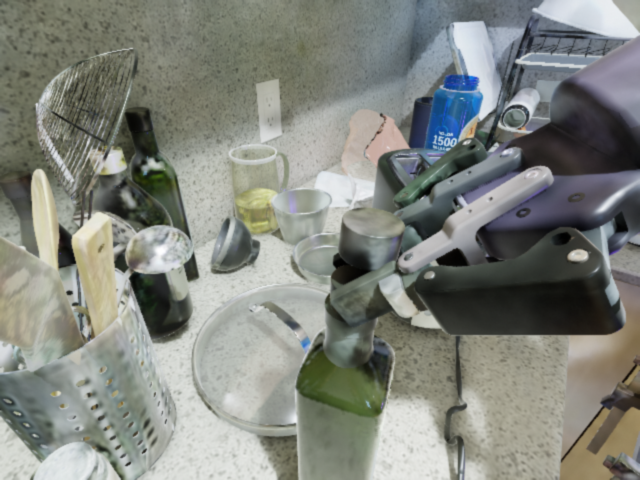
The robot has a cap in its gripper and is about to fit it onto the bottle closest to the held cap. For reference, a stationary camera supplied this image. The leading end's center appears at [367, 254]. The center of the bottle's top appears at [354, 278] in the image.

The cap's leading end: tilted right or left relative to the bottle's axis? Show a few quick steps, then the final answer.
Leading end at [367, 254]
10 mm back along its center line: [370, 237]
If it were straight, that would be at [368, 237]
The difference has a component of 1.6 px right
At about 2.06 px/mm, that's 1.6 / 2.06 = 0.8 mm
Its upper end leans asin(0.8 / 10) = 5° that way, so its leading end points left
Answer: left
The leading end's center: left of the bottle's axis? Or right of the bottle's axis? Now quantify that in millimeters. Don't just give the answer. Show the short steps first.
Leading end at [367, 254], bottle at [354, 278]
Gap along the axis ≈ 15.2 mm
Pushed straight on, it lands at [364, 277]
Its miss has a component of 10.6 px right
Scale that way ≈ 1.91 px/mm
Offset = 10.6 / 1.91 = 5.5 mm
Answer: right, 5.5 mm
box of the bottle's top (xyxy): [330, 264, 377, 294]
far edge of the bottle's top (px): [355, 264]
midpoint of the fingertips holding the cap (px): [341, 290]
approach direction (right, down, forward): [-0.01, 0.83, 0.55]
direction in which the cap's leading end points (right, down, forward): [-0.10, 0.85, 0.51]
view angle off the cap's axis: 58°
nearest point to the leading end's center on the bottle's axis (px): [355, 254]
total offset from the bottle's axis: 5.7 mm
